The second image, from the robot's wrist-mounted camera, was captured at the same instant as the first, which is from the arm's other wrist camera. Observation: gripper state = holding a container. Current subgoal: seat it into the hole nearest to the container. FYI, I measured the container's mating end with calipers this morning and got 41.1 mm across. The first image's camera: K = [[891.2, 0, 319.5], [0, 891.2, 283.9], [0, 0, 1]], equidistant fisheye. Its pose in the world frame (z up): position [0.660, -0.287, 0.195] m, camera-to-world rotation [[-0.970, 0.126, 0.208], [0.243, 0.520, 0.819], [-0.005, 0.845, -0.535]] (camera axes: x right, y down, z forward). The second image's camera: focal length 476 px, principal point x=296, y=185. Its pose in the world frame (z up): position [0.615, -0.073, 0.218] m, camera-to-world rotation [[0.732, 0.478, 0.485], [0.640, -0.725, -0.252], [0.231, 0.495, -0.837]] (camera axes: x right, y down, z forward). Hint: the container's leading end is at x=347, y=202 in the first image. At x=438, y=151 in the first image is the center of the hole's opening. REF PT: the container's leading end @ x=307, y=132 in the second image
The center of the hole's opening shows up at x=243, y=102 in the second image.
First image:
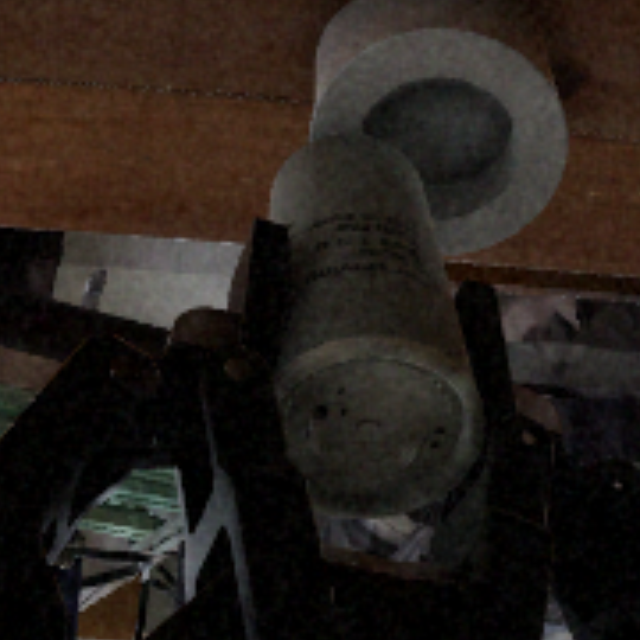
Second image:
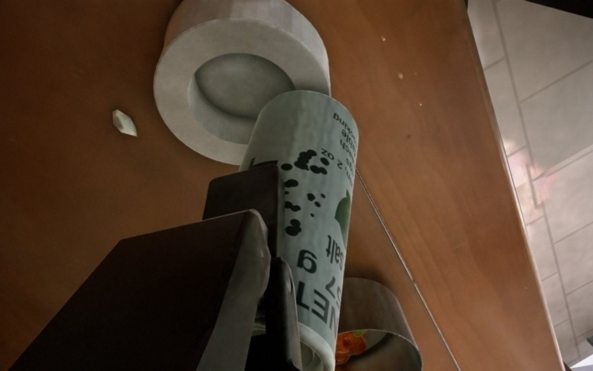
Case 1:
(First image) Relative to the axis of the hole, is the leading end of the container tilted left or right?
left
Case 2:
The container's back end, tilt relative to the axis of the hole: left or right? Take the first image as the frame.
right
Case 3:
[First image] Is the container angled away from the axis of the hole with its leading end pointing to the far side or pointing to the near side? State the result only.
far side
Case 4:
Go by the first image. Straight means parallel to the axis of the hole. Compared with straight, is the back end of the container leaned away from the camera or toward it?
Toward the camera
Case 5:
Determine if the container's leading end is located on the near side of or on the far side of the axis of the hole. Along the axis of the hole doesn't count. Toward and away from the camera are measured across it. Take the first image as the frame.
far side
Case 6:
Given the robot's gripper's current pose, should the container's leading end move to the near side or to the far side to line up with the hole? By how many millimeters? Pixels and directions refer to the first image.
near side, 14.1 mm
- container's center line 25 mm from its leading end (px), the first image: x=351, y=247
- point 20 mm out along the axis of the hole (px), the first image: x=440, y=191
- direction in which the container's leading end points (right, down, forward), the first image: [-0.02, -0.52, 0.85]
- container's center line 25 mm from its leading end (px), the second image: x=297, y=175
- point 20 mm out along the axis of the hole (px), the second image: x=238, y=135
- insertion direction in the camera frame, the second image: [0.00, -0.71, 0.70]
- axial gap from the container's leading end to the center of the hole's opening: 4.6 mm
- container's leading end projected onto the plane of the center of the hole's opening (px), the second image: x=307, y=125
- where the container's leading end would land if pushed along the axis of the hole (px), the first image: x=348, y=192
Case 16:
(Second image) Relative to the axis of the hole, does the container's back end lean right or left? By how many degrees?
left, 9°
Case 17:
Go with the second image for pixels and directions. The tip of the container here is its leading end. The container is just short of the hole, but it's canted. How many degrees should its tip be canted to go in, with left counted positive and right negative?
+9°
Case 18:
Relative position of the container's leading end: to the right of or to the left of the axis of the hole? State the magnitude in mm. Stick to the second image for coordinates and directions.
right, 25.9 mm
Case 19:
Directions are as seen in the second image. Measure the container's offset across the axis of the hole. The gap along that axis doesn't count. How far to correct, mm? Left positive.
25.9 mm
